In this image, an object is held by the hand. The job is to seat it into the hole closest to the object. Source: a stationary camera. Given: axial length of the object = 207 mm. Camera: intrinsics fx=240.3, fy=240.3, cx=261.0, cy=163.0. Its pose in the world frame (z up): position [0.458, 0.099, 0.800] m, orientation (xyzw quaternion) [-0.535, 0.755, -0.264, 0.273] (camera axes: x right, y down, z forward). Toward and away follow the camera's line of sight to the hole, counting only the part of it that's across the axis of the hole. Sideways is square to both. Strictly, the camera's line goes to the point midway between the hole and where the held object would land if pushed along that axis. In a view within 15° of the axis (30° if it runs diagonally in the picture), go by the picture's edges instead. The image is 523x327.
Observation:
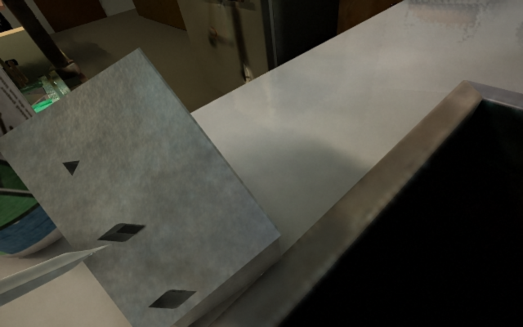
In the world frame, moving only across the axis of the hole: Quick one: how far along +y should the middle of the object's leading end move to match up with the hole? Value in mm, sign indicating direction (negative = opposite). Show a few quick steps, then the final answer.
Move toward the bottom of the picture ≈ -1.2 mm, along [-0.75, -0.11, -0.66]
Move to the far side ≈ -7.1 mm, along [-0.08, 0.99, -0.07]
y: -1.2 × -0.11 + -7.1 × 0.99 = -6.9 mm
=> -6.9

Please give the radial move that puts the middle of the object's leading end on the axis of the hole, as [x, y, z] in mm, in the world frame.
[1.5, -6.9, 1.3]

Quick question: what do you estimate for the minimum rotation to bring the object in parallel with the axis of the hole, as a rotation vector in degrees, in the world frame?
[1, 0, 0]

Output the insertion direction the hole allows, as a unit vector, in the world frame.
[0.66, 0.00, -0.75]

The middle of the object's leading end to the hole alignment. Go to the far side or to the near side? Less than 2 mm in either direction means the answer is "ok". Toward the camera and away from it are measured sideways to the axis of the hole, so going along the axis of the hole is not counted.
Near side

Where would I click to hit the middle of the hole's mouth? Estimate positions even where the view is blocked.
(121, 232)

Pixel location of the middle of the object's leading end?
(88, 251)

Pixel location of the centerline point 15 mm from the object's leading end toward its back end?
(43, 271)

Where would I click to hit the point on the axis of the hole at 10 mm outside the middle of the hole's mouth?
(103, 240)

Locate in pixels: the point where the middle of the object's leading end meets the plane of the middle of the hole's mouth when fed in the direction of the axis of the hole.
(100, 246)

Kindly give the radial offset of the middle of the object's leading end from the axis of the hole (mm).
7.2 mm
